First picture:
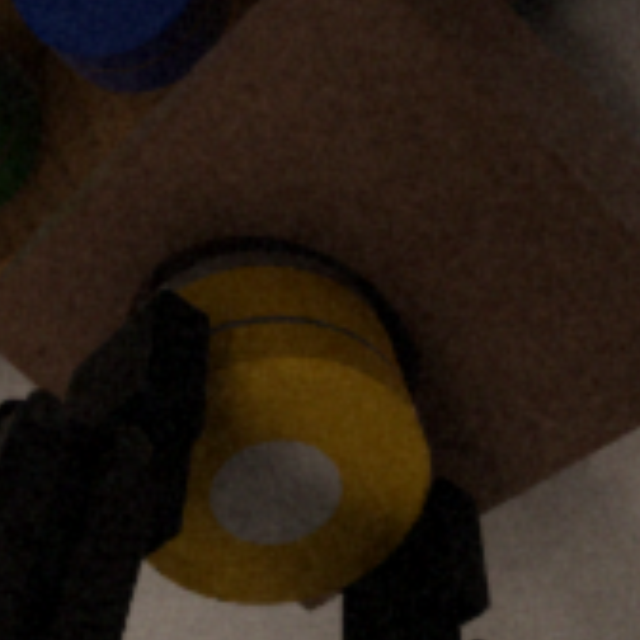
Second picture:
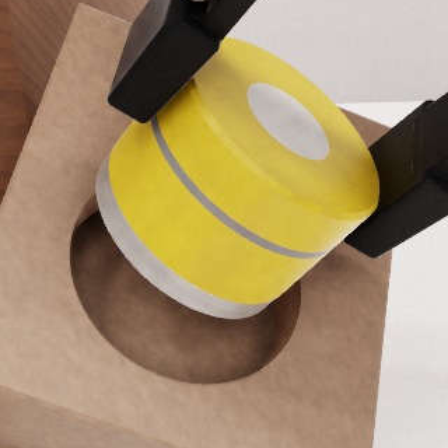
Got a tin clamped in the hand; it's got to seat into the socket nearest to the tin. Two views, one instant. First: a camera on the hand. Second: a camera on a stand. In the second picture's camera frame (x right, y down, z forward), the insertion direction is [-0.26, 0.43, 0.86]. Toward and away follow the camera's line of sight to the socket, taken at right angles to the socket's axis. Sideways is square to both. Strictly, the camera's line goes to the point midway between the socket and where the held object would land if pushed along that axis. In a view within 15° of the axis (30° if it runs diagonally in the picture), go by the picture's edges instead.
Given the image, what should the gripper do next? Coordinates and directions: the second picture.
Swing the tin's tail end 6.5° left and 20.4° closer to the camera, pivoting on its leading end. Shift the tin 4.1 mm right. Then push it straight in.
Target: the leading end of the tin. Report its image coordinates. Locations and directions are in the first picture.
(252, 371)
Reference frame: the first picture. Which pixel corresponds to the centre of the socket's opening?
(268, 367)
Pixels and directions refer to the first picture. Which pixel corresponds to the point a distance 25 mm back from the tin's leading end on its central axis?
(274, 483)
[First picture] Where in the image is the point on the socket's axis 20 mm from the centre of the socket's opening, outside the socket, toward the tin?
(230, 457)
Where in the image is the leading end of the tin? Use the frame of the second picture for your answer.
(188, 229)
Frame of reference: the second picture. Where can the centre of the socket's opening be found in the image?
(188, 268)
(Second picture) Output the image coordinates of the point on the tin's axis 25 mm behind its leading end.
(280, 129)
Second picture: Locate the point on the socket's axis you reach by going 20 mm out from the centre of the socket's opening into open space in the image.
(231, 211)
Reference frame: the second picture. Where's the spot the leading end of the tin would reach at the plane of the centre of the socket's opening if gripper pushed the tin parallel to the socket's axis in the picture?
(175, 248)
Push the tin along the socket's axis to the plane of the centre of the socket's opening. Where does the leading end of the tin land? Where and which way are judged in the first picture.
(265, 342)
